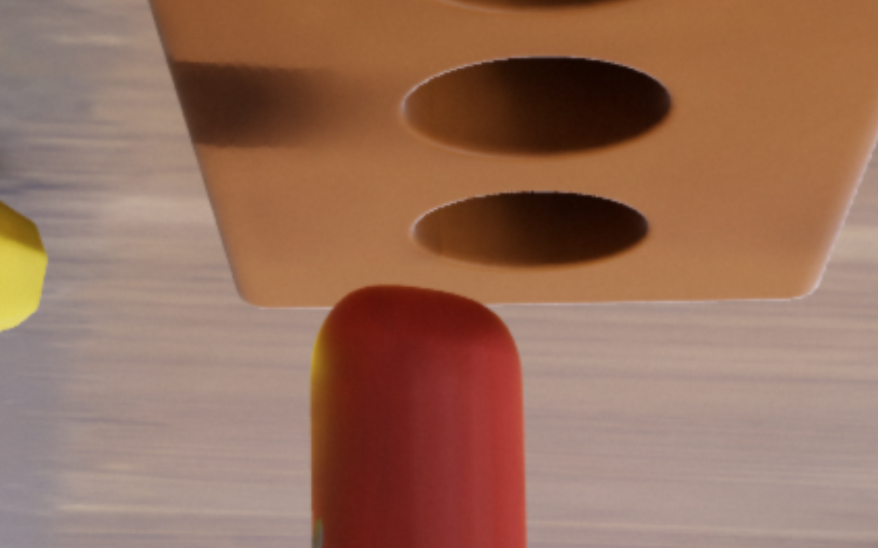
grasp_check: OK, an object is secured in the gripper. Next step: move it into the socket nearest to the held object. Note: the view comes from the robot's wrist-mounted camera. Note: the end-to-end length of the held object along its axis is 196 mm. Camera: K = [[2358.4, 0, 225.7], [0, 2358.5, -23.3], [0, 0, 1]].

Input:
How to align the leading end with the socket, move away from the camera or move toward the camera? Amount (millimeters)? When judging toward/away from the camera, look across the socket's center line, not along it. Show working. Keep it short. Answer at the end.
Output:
Leading end at (414, 296), socket at (535, 109)
Gap along the axis ≈ 15.2 mm
Pushed straight in, it lands at (410, 102)
Its miss has a component of 11.3 px toward the camera
Scale that way ≈ 5.14 px/mm
Offset = 11.3 / 5.14 = 2.2 mm
Final answer: Away, 2.2 mm

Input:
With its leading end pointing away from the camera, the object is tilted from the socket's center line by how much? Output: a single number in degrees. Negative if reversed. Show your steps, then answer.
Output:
If it were straight, the object would be seen about 72° from end-on
It's seen about 71° from end-on
Its rear end leans 72 - 71 = 1° toward the camera, so its leading end points away from the camera
Final answer: 1
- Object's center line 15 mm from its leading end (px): (400, 501)
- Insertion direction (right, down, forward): [0.01, -0.90, 0.44]
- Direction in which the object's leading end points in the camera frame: [0.10, -0.89, 0.44]
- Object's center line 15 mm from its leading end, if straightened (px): (419, 503)
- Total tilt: 5°
